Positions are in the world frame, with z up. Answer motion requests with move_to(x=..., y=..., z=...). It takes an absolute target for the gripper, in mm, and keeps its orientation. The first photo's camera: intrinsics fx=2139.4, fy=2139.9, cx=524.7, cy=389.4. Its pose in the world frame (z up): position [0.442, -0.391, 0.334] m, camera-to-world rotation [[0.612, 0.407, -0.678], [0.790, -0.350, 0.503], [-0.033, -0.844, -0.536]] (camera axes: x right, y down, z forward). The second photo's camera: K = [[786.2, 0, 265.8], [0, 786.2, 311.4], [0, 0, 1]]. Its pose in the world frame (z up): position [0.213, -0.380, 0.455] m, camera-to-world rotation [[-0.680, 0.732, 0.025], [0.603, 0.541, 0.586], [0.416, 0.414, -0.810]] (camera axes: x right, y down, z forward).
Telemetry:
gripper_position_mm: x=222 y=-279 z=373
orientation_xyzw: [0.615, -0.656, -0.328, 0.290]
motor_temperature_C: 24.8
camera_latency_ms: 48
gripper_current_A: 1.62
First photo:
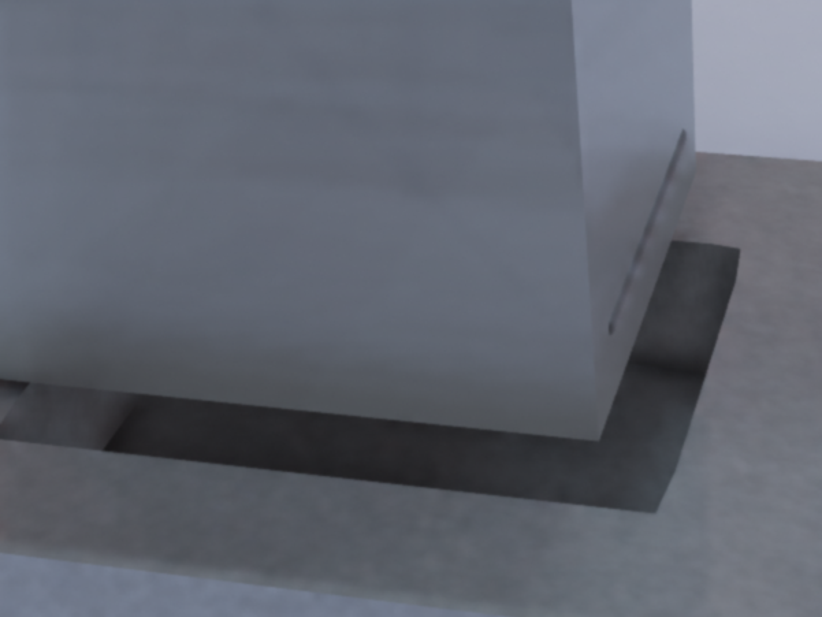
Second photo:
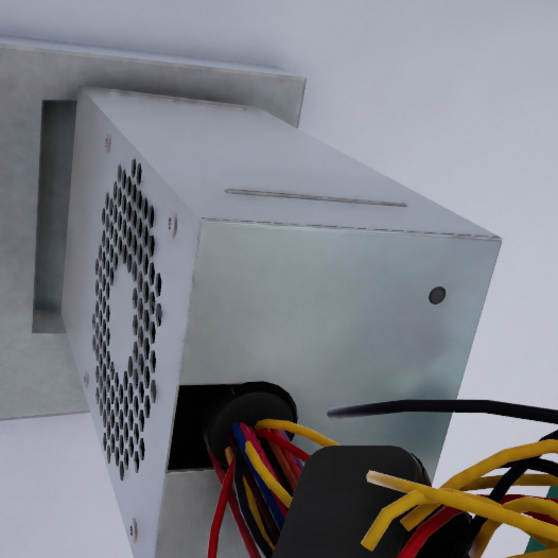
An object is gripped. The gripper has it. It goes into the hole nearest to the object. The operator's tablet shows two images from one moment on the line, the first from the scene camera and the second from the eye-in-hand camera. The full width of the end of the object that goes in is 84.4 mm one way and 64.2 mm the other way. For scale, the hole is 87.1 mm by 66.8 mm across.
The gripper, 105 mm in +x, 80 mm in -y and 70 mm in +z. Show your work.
Now at x=222 y=-279 z=373
Move by x=105 y=-80 z=70
x: 222 + 105 = 327
y: -279 - 80 = -359
z: 373 + 70 = 443
So: move_to(x=327, y=-359, z=443)

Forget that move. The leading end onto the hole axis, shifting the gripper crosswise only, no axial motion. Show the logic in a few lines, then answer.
Now at x=222 y=-279 z=373
Move by x=11 y=-2 z=0
x: 222 + 11 = 233
y: -279 - 2 = -281
z: 373 + 0 = 373
So: move_to(x=233, y=-281, z=373)
